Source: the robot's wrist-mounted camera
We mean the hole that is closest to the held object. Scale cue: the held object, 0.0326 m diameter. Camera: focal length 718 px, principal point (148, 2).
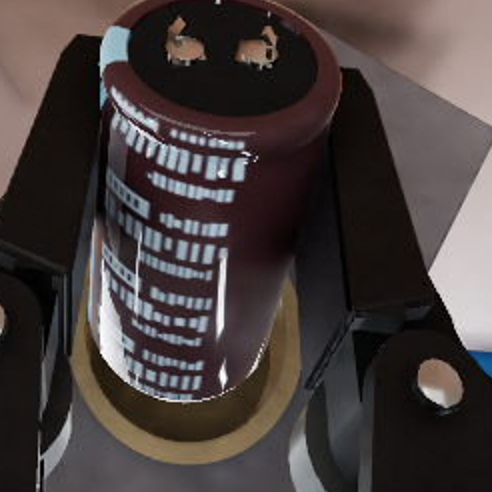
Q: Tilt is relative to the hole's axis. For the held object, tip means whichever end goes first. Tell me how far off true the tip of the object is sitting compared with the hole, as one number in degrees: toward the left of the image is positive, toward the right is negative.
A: 3°

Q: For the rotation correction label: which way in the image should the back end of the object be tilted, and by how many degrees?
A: Left, 3°

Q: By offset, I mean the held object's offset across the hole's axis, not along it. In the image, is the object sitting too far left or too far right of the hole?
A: Left

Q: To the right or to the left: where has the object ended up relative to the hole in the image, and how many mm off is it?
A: To the left, 1.8 mm

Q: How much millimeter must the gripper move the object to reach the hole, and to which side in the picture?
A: 1.8 mm to the right

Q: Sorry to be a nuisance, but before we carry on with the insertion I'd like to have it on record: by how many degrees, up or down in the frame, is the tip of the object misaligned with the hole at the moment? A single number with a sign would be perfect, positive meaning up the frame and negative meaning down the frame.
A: -21°
